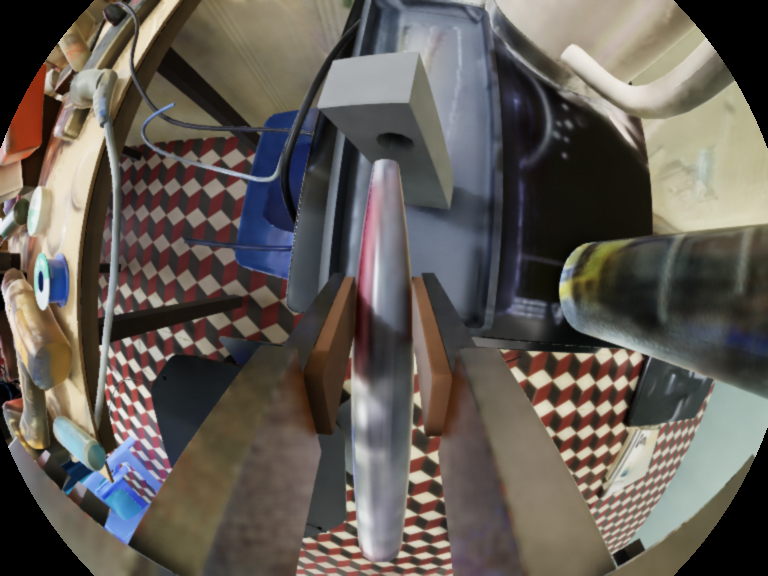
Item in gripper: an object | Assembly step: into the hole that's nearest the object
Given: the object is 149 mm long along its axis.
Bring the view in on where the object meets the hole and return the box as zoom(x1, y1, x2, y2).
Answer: zoom(310, 100, 500, 290)
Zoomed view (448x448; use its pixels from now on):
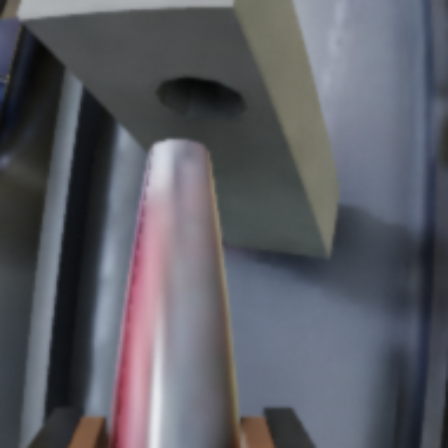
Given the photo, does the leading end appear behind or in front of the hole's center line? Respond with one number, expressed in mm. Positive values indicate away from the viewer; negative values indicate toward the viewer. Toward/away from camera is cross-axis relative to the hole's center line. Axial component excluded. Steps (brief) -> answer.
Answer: Leading end at (178, 151), hole at (201, 99)
Gap along the axis ≈ 6.9 mm
Pushed straight in, it lands at (188, 106)
Its miss has a component of 9.0 px away from the viewer
Scale that way ≈ 3.14 px/mm
Offset = 9.0 / 3.14 = 2.9 mm
Final answer: 2.9
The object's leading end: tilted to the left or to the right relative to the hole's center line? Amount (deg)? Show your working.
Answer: Leading end at (178, 151)
30 mm back along its center line: (175, 377)
If it were straight, that would be at (135, 374)
The difference has a component of 39.5 px to the right
At about 8.02 px/mm, that's 39.5 / 8.02 = 4.9 mm
Its rear end leans asin(4.9 / 30) = 9° that way, so its leading end points to the left
Final answer: Left, 9°
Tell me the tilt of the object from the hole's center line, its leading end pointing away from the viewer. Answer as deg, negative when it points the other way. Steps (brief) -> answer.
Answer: If it were straight, the object would be seen about 69° from end-on
It's seen about 66° from end-on
Its rear end leans 69 - 66 = 3° toward the viewer, so its leading end points away from the viewer
Final answer: 3
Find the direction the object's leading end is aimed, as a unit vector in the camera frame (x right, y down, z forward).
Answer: [0.01, -1.00, -0.02]
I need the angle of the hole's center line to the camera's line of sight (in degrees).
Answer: 64°
